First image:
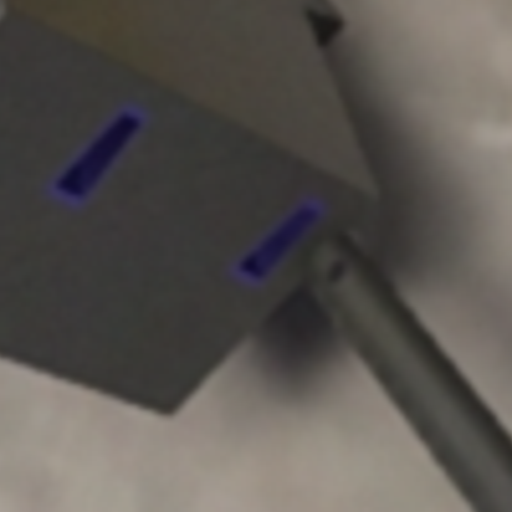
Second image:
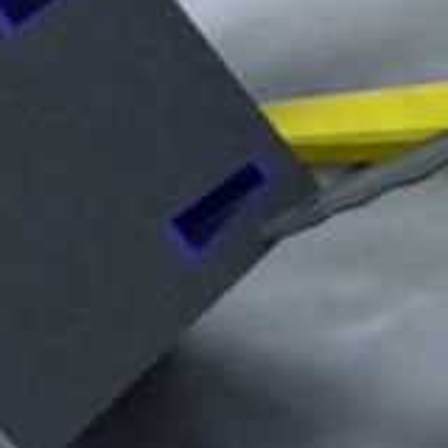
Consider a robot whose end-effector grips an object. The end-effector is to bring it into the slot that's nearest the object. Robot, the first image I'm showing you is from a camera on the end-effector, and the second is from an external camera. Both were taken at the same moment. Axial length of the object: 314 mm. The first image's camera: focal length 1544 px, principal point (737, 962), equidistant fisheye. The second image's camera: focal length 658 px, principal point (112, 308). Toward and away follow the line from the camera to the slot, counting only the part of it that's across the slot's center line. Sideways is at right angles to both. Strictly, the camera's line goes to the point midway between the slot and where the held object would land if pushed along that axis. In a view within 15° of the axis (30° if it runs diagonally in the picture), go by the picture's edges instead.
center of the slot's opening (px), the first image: (282, 242)
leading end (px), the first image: (320, 249)
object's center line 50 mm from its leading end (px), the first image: (470, 445)
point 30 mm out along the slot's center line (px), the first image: (327, 378)
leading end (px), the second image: (266, 229)
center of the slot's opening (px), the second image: (224, 205)
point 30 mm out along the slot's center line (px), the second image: (398, 99)
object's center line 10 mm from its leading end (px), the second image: (327, 201)
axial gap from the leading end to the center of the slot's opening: 1 mm
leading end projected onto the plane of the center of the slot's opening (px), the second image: (263, 230)
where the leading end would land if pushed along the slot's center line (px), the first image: (319, 246)
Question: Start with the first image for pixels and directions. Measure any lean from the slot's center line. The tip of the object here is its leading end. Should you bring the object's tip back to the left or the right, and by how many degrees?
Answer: The right, 11°
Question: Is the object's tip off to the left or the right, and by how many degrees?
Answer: The left, 11°
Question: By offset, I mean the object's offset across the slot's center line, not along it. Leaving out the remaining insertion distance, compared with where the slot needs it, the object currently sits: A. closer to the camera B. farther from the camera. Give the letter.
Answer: B
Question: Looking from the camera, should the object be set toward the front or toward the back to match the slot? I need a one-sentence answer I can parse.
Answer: It should be set toward the front.
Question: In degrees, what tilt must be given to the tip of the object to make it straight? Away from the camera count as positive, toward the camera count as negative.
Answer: -3°
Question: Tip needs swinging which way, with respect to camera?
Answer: Toward the camera.
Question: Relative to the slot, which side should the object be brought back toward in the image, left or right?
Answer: Left
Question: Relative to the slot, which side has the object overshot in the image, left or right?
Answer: Right
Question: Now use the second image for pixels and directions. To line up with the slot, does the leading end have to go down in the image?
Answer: no
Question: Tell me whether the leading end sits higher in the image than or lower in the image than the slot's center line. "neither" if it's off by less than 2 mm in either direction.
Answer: lower
